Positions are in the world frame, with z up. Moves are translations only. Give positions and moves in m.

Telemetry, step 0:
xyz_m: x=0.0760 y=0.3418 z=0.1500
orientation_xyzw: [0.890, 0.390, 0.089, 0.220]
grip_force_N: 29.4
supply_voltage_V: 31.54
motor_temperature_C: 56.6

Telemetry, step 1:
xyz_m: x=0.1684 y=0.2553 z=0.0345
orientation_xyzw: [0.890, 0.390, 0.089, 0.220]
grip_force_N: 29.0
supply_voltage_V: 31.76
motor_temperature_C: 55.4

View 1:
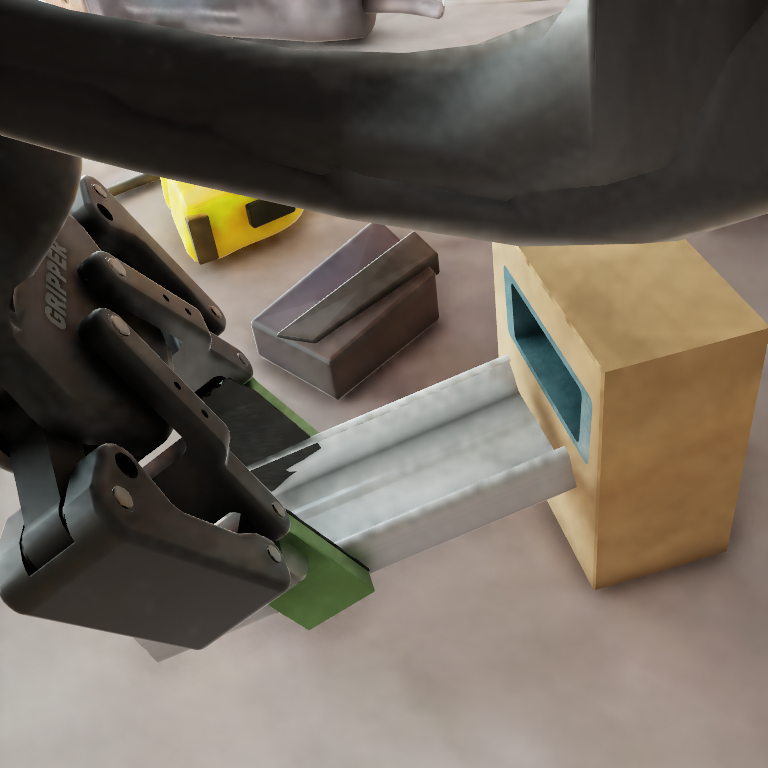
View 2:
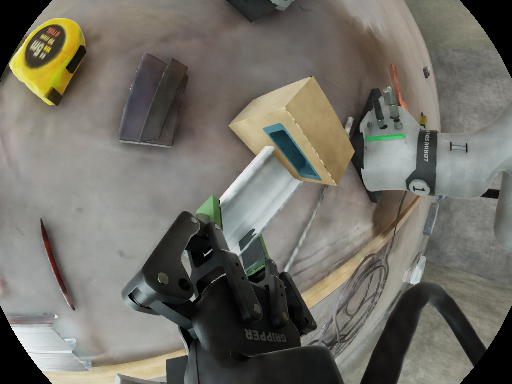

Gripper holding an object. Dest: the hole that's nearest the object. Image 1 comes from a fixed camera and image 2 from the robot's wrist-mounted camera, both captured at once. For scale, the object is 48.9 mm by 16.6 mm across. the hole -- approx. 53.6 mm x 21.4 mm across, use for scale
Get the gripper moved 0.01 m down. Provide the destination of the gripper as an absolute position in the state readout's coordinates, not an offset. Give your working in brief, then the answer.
Now at x=0.1684 y=0.2553 z=0.0345
Move by x=0.0000 y=0.0000 z=-0.0100
x: 0.1684 + 0.0000 = 0.1684
y: 0.2553 + 0.0000 = 0.2553
z: 0.0345 - 0.0100 = 0.0245
Answer: x=0.1684 y=0.2553 z=0.0245

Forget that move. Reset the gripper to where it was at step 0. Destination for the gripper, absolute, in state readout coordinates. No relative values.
x=0.0760 y=0.3418 z=0.1500
